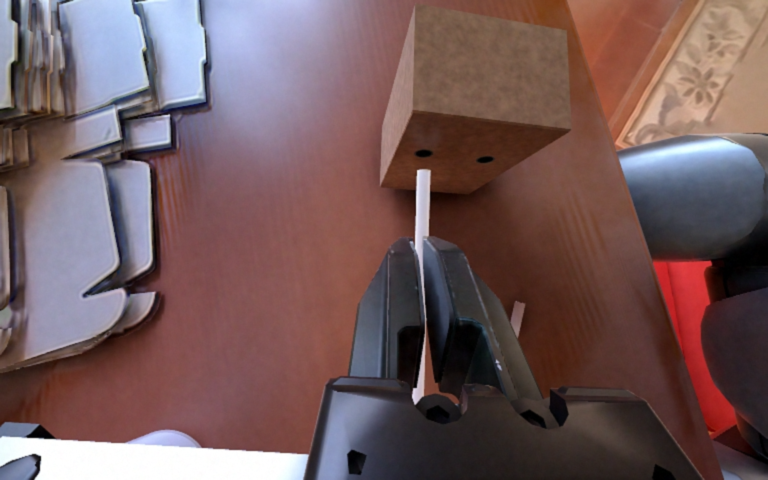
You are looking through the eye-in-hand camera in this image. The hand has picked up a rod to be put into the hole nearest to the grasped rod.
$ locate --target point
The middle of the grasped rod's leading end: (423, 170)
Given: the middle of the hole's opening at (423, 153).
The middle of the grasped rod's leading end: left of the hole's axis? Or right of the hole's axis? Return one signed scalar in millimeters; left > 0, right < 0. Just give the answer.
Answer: -0.2
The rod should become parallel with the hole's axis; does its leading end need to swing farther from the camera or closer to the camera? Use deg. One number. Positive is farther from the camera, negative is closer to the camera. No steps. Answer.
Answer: 11.8
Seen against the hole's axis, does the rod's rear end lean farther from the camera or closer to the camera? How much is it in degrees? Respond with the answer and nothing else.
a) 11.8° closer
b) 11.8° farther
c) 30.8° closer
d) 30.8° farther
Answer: b
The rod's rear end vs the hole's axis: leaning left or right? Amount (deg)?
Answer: 0.3° left
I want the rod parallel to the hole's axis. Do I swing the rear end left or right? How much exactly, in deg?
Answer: 0.3° right
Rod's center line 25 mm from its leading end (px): (422, 234)
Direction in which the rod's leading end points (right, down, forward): [0.01, -1.00, -0.09]
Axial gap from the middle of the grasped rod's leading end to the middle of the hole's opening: 6.8 mm
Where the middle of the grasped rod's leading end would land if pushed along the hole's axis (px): (424, 153)
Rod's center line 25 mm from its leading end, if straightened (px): (422, 234)
